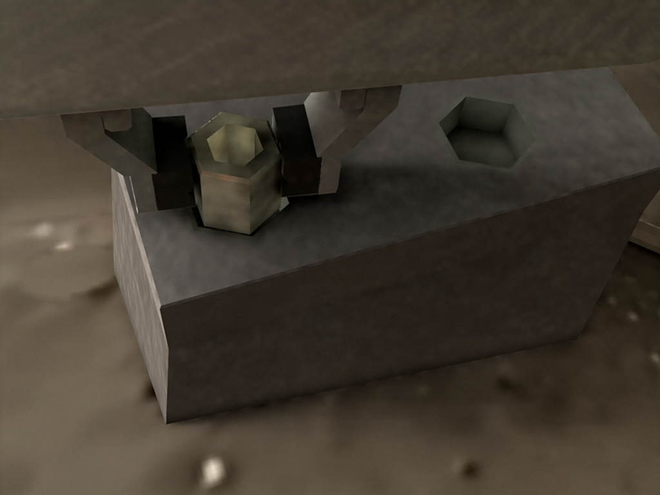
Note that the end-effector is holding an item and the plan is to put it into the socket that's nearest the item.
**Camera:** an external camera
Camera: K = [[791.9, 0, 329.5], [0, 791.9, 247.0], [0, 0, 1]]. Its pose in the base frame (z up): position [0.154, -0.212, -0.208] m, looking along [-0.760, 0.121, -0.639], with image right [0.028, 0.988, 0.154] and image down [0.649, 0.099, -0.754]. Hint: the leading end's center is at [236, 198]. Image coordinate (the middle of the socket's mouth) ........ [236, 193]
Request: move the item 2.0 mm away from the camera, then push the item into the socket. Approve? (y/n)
Yes. It's already straight, so go ahead.

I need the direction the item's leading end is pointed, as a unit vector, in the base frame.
[-0.28, 0.07, -0.96]

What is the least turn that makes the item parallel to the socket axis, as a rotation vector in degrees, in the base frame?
[0, 1, 0]

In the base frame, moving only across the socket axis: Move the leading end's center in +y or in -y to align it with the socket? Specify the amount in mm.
-y, 0.2 mm

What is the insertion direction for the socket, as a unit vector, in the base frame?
[-0.31, 0.07, -0.95]

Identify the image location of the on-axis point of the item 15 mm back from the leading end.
[235, 162]

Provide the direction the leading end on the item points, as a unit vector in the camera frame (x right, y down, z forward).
[-0.09, 0.54, 0.83]

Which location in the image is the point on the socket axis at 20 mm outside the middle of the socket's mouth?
[234, 146]

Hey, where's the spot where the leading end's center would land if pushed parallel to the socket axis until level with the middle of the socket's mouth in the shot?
[236, 199]

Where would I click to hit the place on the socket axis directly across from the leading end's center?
[236, 192]
